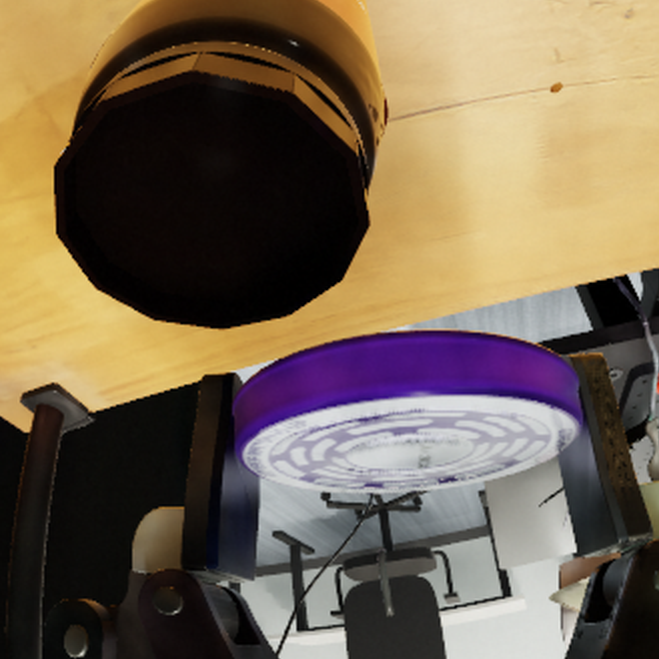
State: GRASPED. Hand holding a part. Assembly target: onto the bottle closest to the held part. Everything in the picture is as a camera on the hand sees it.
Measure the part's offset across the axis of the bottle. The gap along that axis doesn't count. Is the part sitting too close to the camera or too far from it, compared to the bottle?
Too far

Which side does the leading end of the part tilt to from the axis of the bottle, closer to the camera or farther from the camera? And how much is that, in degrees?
Closer, 9.3°

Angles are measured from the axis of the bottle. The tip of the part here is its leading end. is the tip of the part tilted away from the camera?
no

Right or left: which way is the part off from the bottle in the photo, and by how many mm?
Right, 37.0 mm

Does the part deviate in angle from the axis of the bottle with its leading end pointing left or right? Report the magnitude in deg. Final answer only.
Right, 2.2°

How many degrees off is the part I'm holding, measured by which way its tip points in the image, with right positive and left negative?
2.2°
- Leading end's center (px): [406, 412]
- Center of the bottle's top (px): [205, 225]
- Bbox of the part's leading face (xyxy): [233, 327, 578, 458]
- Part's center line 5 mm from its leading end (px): [409, 437]
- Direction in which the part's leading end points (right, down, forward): [-0.10, -0.91, 0.40]
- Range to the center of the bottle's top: 9.8 cm

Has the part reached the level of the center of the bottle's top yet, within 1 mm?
No
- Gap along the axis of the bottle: 24.8 mm
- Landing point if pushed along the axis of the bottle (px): [391, 314]
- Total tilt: 9.5°
